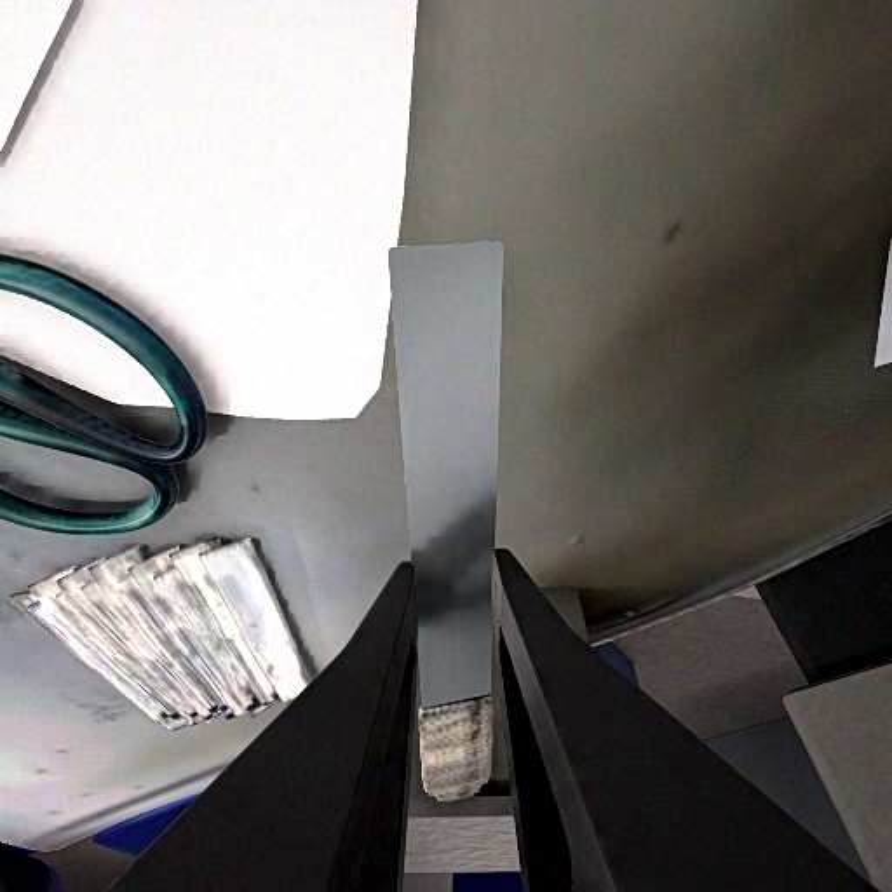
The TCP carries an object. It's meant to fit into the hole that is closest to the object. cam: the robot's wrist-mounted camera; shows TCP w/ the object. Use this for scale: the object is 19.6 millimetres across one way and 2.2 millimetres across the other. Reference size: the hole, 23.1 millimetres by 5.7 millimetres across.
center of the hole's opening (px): [501, 785]
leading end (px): [458, 795]
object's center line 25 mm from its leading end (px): [456, 744]
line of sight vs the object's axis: 26.7°
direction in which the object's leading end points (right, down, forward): [0.02, 0.86, 0.51]
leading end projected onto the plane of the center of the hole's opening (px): [458, 810]
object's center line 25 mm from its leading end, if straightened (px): [455, 758]
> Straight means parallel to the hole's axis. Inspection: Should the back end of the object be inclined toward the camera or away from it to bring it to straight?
The back end should be inclined 7.9° toward the camera.
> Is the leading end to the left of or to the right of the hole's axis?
left
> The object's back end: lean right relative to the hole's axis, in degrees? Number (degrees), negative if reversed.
0.3
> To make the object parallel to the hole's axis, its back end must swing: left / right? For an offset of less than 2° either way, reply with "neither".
neither
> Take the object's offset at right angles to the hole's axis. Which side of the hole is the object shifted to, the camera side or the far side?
The camera side, 7.3 mm.
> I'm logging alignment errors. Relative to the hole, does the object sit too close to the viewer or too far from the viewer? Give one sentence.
It sits too close to the viewer.
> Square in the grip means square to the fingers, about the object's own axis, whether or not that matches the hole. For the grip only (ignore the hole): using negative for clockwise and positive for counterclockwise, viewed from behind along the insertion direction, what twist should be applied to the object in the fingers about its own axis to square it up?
-11.6°
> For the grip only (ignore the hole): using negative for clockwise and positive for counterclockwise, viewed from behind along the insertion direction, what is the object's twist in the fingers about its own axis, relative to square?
11.6°
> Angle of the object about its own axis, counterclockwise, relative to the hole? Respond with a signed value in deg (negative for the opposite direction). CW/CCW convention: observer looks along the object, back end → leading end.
12.1
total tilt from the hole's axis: 7.9°
